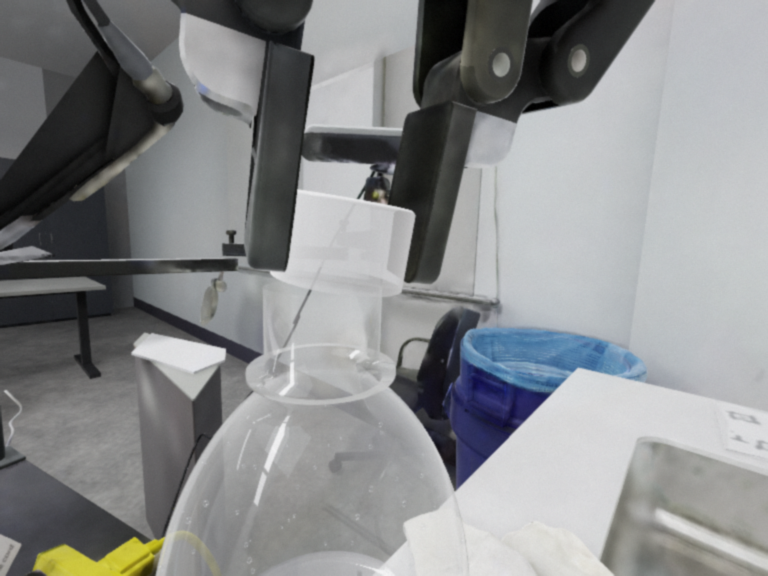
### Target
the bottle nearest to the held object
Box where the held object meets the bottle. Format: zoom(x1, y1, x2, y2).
zoom(190, 140, 520, 470)
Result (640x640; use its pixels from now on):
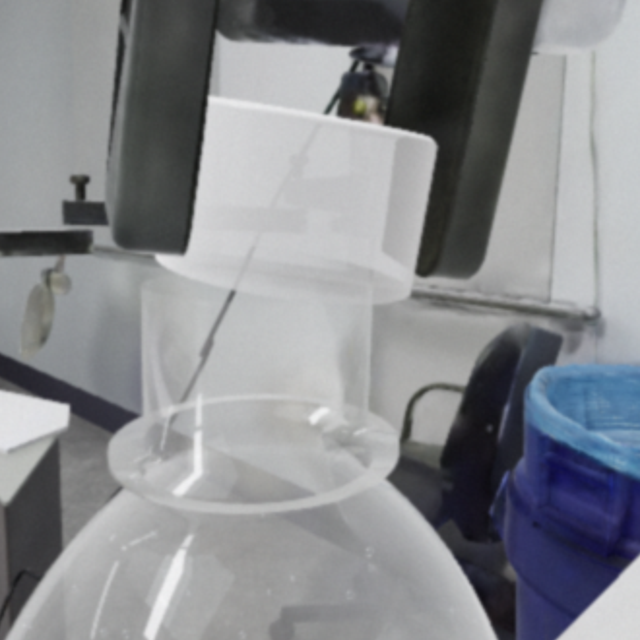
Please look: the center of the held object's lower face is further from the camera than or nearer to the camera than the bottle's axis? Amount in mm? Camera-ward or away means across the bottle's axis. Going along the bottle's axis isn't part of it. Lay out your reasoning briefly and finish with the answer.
Bottom at (286, 270), bottle at (258, 431)
Gap along the axis ≈ 18.8 mm
Pushed straight on, it lands at (284, 424)
Its miss has a component of 7.3 px further from the camera
Scale that way ≈ 2.88 px/mm
Offset = 7.3 / 2.88 = 2.5 mm
Final answer: 2.5 mm further
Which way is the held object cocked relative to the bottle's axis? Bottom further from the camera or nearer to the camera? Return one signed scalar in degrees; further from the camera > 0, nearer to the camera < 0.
4
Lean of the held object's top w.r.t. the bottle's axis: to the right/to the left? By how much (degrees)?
7 deg right
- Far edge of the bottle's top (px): (261, 390)
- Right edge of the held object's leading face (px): (408, 287)
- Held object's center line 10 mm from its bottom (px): (299, 185)
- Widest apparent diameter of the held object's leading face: 258 px
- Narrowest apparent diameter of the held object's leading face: 49 px
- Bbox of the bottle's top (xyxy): [107, 390, 399, 493]
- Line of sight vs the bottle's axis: 70 deg
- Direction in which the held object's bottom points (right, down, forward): [-0.17, 0.97, 0.19]
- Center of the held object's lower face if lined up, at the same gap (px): (259, 272)
